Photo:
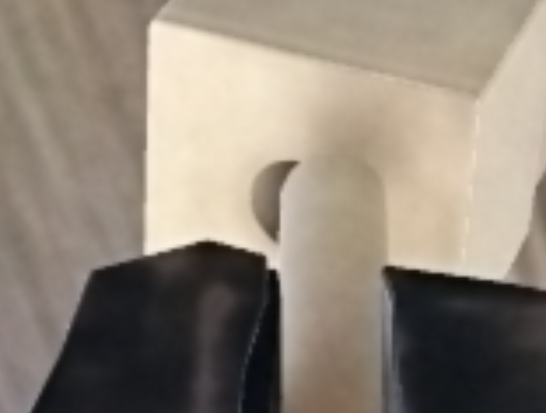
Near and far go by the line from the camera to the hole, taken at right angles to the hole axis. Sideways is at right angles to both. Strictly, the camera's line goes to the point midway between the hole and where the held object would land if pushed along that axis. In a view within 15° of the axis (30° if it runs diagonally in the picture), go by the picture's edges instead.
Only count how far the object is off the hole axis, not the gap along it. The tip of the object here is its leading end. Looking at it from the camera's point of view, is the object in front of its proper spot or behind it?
front

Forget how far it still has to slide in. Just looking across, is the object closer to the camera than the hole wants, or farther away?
closer

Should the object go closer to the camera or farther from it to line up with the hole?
Farther

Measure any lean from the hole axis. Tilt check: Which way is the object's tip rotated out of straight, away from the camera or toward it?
The tip is rotated 12° away from the camera.

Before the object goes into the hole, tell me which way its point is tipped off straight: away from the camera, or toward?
Away

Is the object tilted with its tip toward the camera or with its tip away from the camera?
It's tilted 12° with its tip away from the camera.

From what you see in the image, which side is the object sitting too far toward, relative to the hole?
The right

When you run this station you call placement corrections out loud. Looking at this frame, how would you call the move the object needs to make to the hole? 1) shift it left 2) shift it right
1

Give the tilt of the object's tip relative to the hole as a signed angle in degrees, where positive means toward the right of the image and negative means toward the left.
-16°

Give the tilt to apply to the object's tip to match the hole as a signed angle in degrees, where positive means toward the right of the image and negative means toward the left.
+16°
